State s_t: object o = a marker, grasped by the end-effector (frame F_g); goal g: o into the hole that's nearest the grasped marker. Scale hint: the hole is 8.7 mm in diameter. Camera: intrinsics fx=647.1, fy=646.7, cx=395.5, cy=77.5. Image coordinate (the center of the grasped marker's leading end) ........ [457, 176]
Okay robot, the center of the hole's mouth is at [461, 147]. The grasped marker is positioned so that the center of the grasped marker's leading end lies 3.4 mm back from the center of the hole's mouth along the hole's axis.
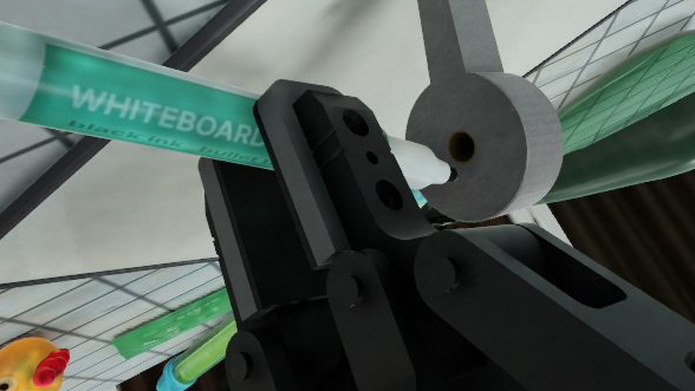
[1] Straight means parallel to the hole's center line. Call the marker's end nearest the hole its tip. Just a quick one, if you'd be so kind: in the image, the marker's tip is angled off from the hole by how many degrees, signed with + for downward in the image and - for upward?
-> +15°
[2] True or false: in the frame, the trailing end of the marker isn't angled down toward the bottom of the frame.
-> True
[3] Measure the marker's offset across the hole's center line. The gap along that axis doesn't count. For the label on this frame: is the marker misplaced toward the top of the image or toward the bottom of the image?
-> Bottom
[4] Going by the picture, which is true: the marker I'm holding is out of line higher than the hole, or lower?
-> lower
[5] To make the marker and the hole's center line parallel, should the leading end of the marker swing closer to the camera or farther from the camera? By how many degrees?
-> 1° farther
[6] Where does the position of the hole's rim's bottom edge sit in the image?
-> [464, 162]
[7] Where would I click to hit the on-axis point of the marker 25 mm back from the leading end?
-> [396, 162]
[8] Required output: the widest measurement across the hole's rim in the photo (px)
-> 31
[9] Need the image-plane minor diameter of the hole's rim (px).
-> 25
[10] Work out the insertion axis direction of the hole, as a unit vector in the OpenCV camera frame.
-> [0.65, 0.00, 0.76]
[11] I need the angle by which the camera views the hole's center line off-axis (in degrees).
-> 35
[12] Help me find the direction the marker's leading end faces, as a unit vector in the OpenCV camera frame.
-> [0.69, 0.25, 0.68]
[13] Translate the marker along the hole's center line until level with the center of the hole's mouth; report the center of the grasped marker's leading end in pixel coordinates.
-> [464, 174]
